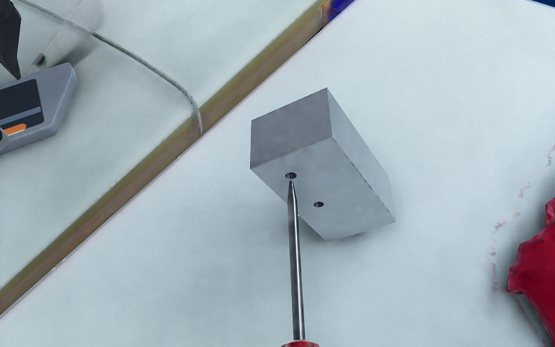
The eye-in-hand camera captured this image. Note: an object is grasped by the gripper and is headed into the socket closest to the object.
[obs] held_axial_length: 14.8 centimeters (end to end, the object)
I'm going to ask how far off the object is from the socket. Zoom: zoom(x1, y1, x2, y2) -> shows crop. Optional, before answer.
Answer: zoom(250, 150, 350, 250)
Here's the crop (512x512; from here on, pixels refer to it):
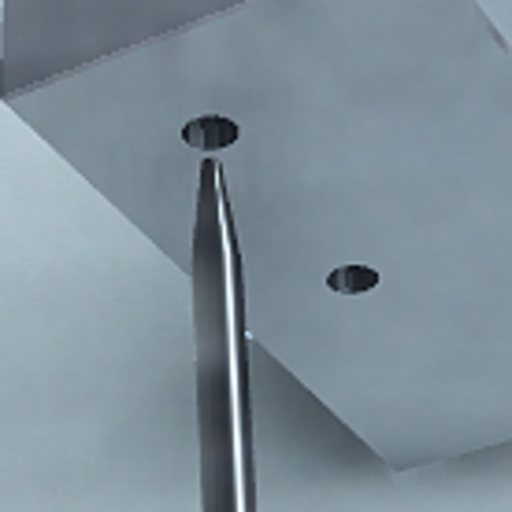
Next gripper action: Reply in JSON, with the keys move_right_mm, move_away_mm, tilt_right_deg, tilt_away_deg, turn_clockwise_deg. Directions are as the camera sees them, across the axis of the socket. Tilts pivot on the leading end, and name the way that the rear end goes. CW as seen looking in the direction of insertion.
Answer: {"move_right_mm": 0.1, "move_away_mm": -0.6, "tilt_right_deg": -1, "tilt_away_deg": -3, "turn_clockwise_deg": 0}
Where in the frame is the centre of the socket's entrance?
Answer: (210,132)
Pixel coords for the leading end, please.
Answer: (210,162)
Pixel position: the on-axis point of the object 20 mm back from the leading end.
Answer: (220,351)
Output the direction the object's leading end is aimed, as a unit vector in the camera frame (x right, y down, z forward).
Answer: [-0.03, -0.83, 0.56]
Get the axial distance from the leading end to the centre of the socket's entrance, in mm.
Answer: 3.1 mm
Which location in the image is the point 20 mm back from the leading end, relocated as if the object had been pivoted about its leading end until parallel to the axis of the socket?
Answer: (217,344)
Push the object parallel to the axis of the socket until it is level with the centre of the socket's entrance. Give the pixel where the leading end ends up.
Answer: (209,136)
